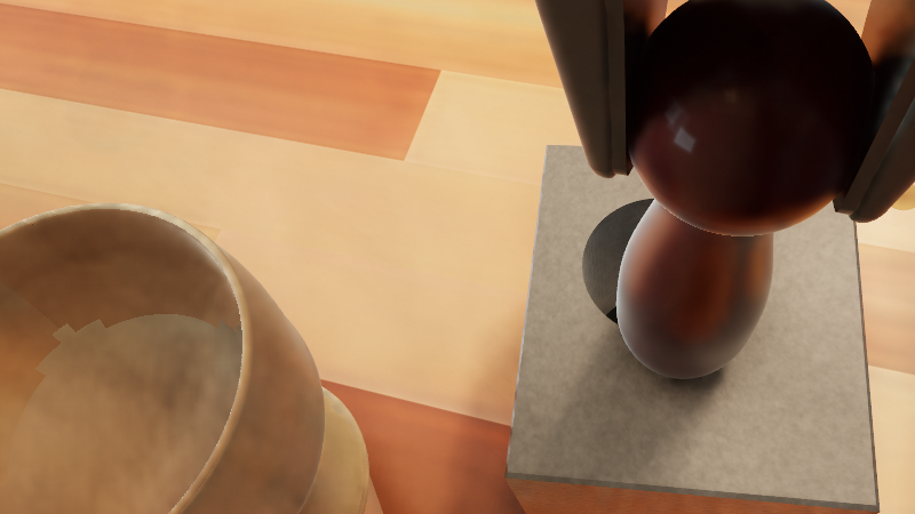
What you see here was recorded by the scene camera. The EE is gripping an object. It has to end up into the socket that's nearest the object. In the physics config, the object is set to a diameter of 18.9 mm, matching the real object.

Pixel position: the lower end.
(680, 323)
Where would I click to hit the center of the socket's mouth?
(659, 264)
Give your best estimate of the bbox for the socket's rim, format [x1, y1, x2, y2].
[582, 198, 739, 336]
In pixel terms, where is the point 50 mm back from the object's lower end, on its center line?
(722, 187)
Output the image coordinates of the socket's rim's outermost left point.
(582, 255)
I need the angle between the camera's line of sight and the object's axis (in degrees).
15 degrees
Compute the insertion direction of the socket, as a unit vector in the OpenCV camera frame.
[0.10, 0.46, 0.88]
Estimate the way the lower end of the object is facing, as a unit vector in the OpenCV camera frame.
[0.10, 0.32, 0.94]
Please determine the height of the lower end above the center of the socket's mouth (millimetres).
1.6 mm
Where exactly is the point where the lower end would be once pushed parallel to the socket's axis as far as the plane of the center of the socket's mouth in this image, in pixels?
(679, 327)
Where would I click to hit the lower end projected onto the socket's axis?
(660, 259)
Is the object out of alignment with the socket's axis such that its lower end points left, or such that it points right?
left
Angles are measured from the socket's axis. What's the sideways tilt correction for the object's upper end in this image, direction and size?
Left, 2°
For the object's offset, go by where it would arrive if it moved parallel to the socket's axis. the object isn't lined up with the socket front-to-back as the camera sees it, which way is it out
forward, toward the camera
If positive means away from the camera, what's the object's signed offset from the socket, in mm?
-10.3 mm
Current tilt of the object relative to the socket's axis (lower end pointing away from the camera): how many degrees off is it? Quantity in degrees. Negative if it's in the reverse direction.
9
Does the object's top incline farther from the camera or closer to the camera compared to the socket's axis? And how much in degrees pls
closer, 9 degrees
